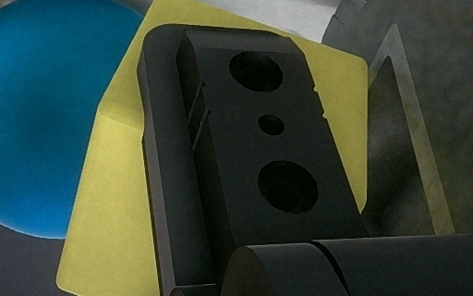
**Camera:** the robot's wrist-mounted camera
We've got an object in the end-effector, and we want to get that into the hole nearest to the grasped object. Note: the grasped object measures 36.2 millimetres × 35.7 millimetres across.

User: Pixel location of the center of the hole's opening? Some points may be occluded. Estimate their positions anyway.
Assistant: (357, 224)

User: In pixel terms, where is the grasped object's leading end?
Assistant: (325, 205)

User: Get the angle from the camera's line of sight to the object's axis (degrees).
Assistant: 78°

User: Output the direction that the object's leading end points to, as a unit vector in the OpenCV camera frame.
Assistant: [0.94, 0.33, 0.08]

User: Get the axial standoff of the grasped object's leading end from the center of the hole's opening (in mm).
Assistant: 4.1 mm

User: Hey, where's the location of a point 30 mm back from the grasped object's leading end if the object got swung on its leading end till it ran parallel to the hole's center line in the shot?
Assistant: (136, 172)

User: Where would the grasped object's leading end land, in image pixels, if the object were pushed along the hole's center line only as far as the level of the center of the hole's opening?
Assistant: (349, 210)

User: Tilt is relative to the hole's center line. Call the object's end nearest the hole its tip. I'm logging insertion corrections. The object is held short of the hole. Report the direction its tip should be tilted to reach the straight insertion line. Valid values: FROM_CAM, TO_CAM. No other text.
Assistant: FROM_CAM

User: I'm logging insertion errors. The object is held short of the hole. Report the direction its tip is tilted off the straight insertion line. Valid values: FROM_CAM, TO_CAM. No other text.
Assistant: TO_CAM

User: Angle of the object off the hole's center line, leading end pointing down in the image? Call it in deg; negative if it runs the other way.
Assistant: 8

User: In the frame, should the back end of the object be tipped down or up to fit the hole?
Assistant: down

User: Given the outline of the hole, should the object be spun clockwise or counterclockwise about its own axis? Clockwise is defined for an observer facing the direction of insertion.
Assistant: Clockwise

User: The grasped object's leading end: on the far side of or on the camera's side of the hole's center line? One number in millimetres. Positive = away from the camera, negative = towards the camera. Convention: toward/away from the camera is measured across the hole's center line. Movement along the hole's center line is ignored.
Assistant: 4.4

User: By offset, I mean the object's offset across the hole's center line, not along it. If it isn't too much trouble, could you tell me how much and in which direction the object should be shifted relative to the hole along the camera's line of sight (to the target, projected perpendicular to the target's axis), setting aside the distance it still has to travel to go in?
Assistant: 4.4 mm toward the camera
